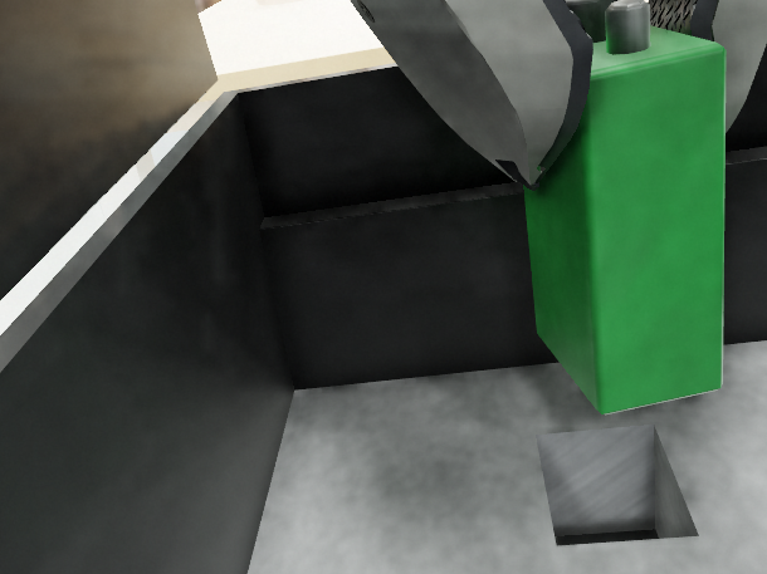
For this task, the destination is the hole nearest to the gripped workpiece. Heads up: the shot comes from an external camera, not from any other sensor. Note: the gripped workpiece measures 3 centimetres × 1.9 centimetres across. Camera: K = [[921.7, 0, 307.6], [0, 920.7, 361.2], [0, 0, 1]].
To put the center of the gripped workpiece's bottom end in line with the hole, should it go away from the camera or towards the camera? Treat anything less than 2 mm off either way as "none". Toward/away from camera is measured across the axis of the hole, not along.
Towards

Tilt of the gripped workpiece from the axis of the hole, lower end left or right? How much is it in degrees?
1 degree right

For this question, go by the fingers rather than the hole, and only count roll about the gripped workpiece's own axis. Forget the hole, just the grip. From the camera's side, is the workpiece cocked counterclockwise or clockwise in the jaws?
counterclockwise

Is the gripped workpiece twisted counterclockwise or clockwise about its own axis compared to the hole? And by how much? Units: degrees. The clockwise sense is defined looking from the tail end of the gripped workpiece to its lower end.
12 degrees counterclockwise

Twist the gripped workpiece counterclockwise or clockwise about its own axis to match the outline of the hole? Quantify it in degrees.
12 degrees clockwise
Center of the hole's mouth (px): [609, 480]
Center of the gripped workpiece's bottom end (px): [622, 362]
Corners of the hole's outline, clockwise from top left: [534, 434], [654, 423], [700, 536], [555, 546]
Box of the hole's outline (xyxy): [534, 423, 700, 546]
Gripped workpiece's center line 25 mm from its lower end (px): [615, 215]
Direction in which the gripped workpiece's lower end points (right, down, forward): [0.19, 0.87, 0.45]
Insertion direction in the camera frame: [0.18, 0.88, 0.45]
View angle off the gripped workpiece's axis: 61 degrees
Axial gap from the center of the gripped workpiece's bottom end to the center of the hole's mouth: 20.6 mm
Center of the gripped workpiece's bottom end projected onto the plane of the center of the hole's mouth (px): [626, 467]
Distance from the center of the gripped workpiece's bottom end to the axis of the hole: 4.6 mm
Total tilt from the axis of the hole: 1 degree
